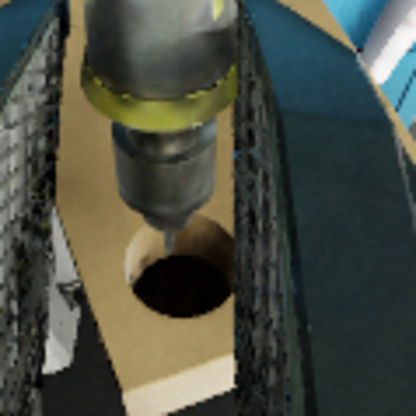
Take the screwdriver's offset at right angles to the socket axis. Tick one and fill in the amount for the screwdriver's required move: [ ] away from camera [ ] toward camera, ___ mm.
Away from camera, 2.9 mm
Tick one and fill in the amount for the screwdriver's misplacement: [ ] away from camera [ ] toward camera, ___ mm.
Toward camera, 2.9 mm
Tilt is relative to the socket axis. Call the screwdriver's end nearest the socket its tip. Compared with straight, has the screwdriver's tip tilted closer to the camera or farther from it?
Closer to the camera.
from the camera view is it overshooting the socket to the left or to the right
to the left
